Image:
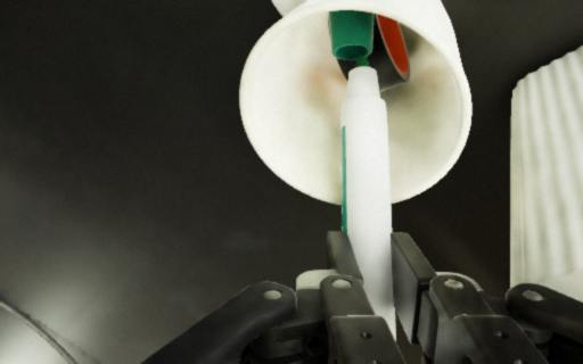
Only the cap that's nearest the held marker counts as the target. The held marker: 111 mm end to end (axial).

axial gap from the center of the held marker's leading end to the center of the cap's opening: 3.6 mm
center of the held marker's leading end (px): (362, 57)
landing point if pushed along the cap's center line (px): (362, 48)
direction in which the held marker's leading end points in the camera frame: [0.02, -0.96, 0.27]
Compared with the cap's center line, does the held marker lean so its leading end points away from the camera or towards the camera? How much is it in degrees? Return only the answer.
away, 6.4 degrees
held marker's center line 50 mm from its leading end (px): (365, 175)
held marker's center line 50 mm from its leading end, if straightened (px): (361, 179)
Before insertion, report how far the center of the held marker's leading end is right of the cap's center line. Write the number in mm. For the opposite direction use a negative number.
4.1
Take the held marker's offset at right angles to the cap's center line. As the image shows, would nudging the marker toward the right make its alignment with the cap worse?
Yes
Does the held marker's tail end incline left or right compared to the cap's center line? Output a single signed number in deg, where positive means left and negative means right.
-1.4
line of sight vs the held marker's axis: 59.6 degrees
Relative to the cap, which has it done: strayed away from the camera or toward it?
toward
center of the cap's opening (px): (352, 52)
